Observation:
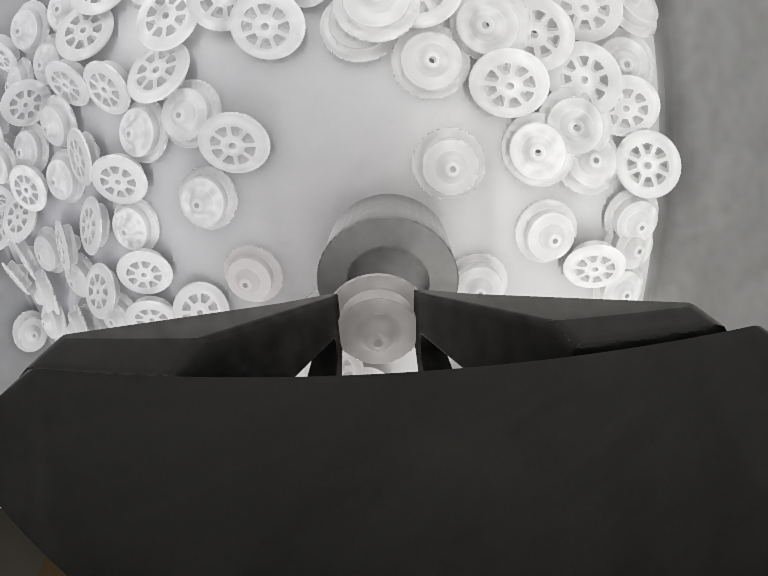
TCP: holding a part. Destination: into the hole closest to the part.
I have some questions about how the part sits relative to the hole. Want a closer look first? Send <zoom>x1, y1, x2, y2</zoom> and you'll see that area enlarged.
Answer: <zoom>250, 150, 520, 420</zoom>
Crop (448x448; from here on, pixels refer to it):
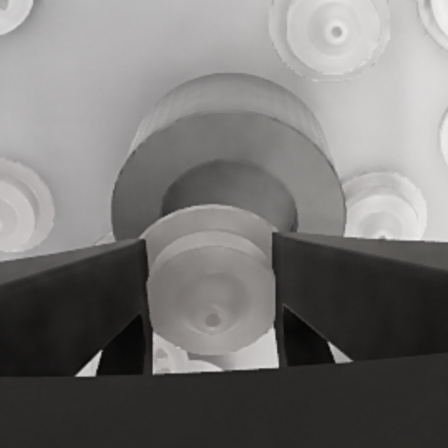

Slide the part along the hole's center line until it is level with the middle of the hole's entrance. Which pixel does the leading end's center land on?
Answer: (217, 197)

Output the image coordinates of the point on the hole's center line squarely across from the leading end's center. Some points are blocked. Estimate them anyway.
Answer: (224, 308)

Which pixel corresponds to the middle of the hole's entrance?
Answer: (228, 223)

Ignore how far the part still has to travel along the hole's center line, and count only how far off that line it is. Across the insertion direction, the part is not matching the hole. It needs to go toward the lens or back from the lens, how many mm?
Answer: Back from the lens, 5.9 mm.

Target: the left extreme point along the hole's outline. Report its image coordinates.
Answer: (158, 219)

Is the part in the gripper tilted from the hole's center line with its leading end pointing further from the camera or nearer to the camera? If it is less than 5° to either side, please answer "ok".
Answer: ok

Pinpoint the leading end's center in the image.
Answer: (211, 278)

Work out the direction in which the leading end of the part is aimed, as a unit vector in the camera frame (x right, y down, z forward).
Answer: [-0.03, -0.48, 0.88]

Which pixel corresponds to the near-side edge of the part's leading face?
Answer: (215, 200)

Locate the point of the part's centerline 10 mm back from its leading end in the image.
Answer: (212, 314)
